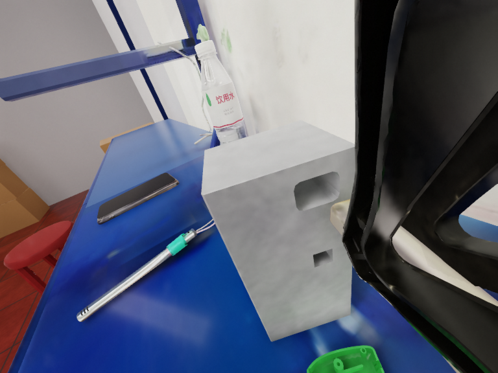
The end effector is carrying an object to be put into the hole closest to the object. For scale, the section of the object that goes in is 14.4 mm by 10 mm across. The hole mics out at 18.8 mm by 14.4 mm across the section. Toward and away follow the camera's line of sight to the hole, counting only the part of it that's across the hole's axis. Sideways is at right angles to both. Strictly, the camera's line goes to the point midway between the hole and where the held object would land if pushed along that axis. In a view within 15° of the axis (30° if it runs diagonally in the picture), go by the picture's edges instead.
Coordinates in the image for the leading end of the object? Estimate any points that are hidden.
[344, 207]
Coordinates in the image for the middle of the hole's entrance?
[317, 192]
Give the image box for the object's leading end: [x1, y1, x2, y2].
[327, 192, 363, 221]
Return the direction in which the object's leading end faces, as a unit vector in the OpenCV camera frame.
[-0.23, -0.53, 0.81]
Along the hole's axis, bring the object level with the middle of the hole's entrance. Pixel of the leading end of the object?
[334, 197]
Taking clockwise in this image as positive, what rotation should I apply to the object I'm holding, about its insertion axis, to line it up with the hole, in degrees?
-3°
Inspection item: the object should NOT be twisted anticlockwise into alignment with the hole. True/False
False
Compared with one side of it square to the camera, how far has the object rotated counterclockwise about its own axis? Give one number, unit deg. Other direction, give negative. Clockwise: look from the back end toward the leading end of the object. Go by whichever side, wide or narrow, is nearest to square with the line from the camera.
-35
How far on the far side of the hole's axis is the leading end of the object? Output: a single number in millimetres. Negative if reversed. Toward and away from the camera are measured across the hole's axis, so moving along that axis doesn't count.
8.4
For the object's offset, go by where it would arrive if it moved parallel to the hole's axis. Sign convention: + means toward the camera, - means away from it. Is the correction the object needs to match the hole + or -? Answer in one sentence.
The correction is +.
